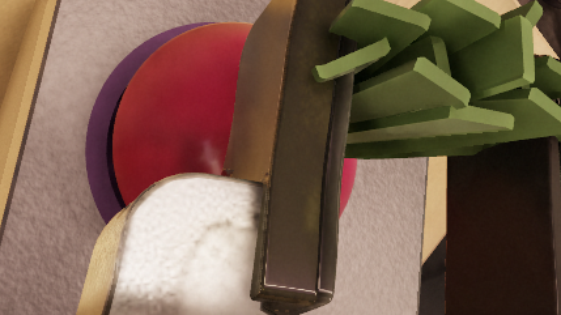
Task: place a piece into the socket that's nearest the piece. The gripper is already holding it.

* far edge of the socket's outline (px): (321, 112)
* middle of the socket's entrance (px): (227, 149)
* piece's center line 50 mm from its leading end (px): (376, 97)
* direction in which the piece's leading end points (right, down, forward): [-0.50, 0.21, 0.84]
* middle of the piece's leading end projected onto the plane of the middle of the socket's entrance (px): (214, 157)
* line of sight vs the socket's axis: 21°
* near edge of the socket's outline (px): (114, 193)
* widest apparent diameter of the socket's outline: 229 px
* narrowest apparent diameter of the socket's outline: 221 px

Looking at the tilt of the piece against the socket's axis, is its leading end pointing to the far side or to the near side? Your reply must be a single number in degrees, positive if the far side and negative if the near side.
0

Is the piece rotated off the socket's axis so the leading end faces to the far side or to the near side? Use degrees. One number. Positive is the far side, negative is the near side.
0
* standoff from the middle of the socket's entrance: 17.9 mm
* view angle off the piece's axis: 21°
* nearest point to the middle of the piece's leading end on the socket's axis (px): (257, 137)

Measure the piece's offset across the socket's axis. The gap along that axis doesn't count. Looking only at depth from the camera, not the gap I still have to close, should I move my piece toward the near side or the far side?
Toward the far side.

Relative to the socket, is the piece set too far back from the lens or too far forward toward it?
Too far forward toward the lens, 3.2 mm.

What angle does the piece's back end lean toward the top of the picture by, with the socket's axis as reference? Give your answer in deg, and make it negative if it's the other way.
0

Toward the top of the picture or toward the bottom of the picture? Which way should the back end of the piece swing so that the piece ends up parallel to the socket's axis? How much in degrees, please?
0°
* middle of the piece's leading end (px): (244, 145)
